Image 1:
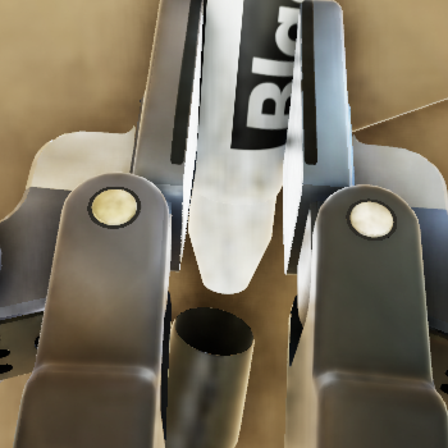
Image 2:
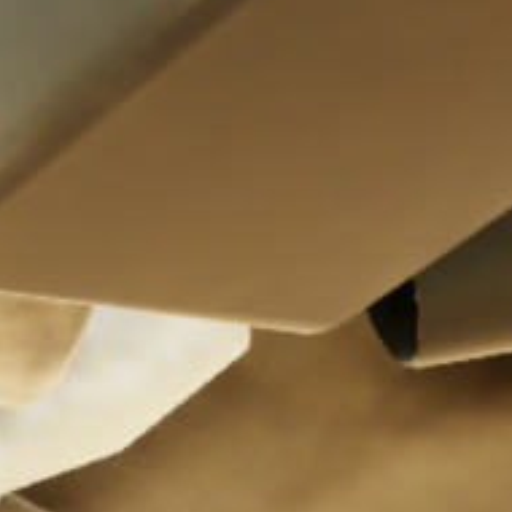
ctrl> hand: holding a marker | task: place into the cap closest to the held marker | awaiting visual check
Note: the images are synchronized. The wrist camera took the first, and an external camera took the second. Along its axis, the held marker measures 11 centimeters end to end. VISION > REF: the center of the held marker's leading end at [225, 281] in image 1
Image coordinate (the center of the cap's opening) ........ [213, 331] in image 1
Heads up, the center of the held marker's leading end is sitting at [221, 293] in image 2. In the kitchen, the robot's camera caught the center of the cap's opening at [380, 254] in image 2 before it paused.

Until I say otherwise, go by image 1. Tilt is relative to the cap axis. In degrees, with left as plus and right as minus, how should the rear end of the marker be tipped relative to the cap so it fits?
-7°
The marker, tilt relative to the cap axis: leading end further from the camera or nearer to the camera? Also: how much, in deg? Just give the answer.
1° further
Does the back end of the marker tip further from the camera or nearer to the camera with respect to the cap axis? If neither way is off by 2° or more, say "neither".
neither
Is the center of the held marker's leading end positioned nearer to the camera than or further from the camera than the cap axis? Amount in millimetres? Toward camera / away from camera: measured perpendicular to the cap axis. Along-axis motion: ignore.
0.4 mm nearer
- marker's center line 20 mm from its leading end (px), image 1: [234, 178]
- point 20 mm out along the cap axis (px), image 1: [237, 236]
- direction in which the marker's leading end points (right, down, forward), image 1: [-0.09, 0.92, 0.38]
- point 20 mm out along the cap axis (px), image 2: [86, 331]
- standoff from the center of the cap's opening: 10.9 mm
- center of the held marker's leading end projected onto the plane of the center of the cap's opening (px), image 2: [381, 251]
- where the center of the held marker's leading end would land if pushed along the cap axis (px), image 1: [212, 332]
